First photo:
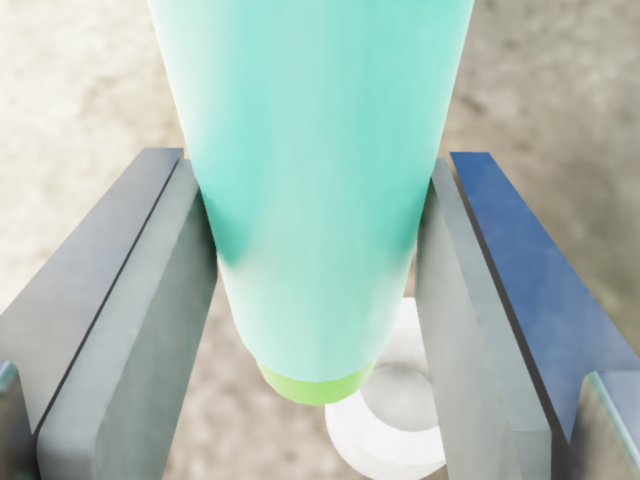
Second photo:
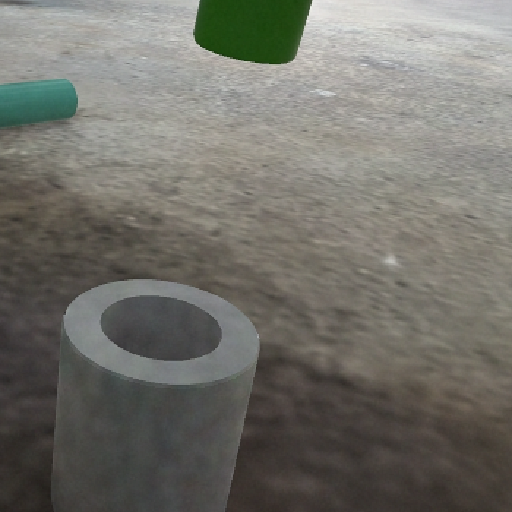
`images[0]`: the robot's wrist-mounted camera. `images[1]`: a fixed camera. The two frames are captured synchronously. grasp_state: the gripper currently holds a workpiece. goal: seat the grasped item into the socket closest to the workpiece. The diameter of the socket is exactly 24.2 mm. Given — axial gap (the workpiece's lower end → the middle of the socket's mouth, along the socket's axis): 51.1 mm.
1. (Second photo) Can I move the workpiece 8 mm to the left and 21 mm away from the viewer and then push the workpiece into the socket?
Not yet. That move goes the wrong way. Swing the workpiece's rear end 4.5 degrees to the left and 3.4 degrees away from the viewer, pivoting on its bottom. Move the workpiece 8 mm to the left and 21 mm toward the viewer. Then slide it straight in.
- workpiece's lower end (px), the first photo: (316, 347)
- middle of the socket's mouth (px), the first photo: (410, 378)
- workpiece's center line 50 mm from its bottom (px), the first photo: (313, 181)
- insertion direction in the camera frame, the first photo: [0.00, 0.38, 0.92]
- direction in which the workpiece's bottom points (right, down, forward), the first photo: [0.00, 0.47, 0.88]
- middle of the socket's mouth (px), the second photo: (161, 325)
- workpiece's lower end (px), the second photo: (243, 48)
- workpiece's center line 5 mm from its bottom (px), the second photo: (250, 21)
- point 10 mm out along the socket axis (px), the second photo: (167, 281)
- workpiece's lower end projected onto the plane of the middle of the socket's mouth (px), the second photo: (204, 284)
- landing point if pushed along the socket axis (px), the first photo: (318, 403)
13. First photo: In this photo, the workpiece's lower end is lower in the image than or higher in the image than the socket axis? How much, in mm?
lower, 6 mm
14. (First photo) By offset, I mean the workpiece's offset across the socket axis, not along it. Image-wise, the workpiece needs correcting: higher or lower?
Higher
